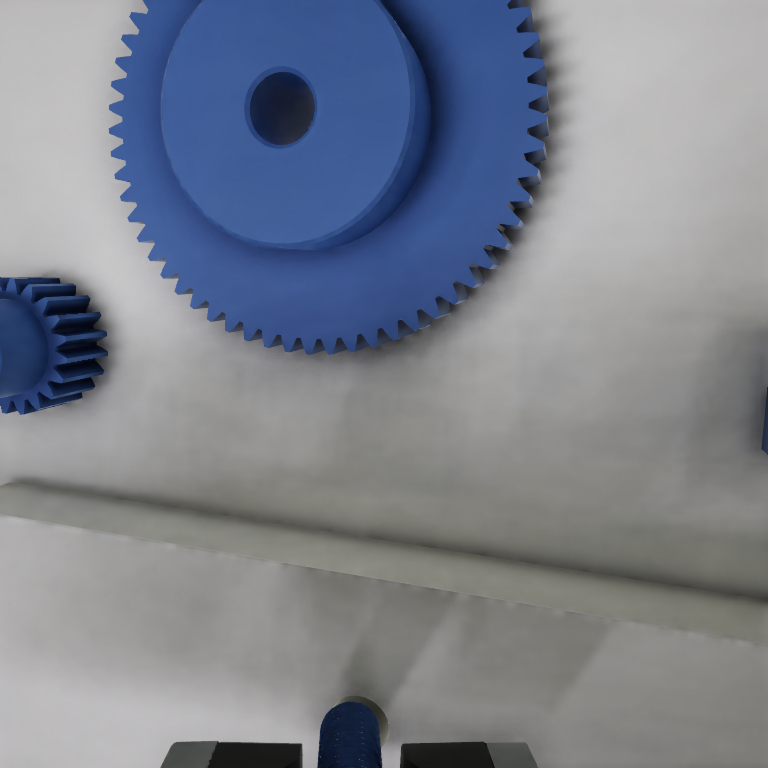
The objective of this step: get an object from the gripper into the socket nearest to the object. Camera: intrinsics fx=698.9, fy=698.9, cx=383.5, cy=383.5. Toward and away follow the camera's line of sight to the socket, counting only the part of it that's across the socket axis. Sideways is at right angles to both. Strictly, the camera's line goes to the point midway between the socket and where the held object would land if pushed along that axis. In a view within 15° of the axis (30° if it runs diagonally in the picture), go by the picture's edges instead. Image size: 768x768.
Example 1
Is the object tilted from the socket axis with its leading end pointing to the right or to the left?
Left

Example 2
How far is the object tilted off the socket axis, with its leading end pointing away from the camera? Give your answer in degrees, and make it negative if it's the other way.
14

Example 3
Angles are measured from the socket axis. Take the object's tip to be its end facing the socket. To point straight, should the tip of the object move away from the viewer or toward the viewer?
toward

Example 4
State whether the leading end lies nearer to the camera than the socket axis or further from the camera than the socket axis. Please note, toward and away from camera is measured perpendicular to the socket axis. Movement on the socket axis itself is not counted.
Nearer

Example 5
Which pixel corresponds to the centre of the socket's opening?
(358,725)

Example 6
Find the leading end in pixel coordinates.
(349,728)

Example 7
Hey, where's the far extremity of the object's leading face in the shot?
(338,755)

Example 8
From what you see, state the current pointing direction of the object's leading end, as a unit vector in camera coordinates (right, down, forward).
[-0.05, -0.03, 1.00]

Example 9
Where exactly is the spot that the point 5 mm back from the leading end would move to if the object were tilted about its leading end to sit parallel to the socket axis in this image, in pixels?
(338,751)

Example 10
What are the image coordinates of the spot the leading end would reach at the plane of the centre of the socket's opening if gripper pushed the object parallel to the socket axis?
(359,708)
